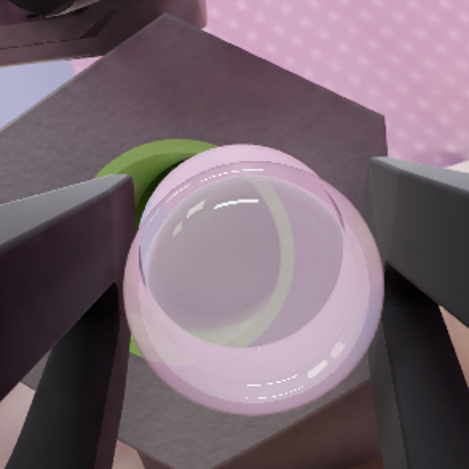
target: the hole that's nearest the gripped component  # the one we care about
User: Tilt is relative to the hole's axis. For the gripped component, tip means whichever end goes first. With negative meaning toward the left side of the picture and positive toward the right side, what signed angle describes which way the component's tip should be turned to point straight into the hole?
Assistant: +8°

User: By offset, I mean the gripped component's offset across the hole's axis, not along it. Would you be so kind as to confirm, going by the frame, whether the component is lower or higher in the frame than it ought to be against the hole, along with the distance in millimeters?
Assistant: Higher, 2 mm

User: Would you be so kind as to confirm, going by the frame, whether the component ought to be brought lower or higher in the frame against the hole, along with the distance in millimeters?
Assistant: Lower, 2 mm

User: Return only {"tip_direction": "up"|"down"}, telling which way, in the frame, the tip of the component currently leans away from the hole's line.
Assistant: {"tip_direction": "down"}

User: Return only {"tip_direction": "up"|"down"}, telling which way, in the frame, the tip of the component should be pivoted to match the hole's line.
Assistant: {"tip_direction": "up"}

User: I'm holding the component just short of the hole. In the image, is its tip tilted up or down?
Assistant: Down

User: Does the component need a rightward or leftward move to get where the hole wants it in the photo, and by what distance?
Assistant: Leftward, 11 mm

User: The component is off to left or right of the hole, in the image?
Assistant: Right

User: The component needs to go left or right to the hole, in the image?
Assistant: Left
